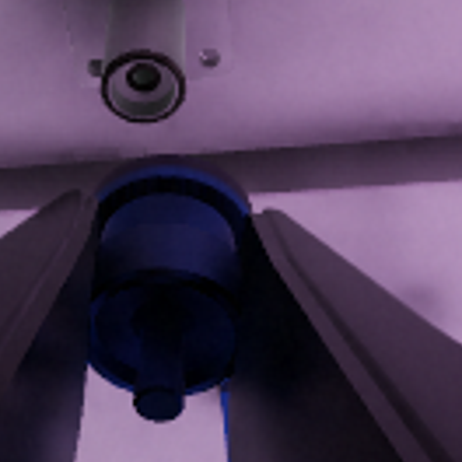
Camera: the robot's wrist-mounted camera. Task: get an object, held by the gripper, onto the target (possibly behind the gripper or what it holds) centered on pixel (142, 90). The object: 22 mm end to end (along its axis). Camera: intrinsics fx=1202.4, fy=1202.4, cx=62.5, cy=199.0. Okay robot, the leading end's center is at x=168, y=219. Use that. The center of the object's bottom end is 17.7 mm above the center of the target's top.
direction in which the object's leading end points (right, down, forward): [0.10, -0.59, 0.80]
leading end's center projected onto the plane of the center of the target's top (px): x=171, y=105

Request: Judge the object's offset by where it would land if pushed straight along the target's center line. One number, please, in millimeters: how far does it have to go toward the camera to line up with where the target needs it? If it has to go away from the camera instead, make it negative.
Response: +1.7 mm

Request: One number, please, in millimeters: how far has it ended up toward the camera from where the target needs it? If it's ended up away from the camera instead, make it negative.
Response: -1.7 mm

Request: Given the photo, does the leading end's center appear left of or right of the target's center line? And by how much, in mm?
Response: 2.8 mm right

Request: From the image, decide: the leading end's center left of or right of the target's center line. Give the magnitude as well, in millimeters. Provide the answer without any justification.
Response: 2.8 mm right

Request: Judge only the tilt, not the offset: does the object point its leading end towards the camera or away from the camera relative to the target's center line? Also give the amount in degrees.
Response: 2 degrees away

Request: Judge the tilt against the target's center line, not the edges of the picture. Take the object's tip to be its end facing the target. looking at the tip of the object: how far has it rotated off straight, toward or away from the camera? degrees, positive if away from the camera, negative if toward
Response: +2°
